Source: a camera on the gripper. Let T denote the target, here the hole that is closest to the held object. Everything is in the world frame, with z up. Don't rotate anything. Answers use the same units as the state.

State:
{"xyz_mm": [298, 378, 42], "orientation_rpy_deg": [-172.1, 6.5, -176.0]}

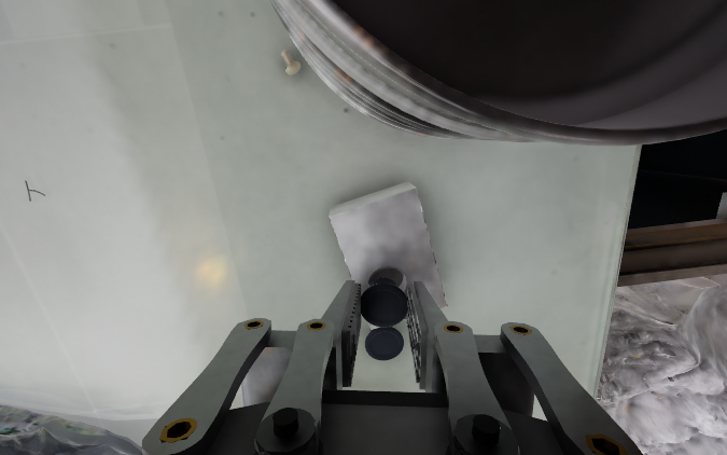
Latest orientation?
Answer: [-172.1, 6.5, -176.0]

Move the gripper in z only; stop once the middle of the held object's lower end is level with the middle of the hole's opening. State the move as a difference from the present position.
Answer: [0, 0, -3]
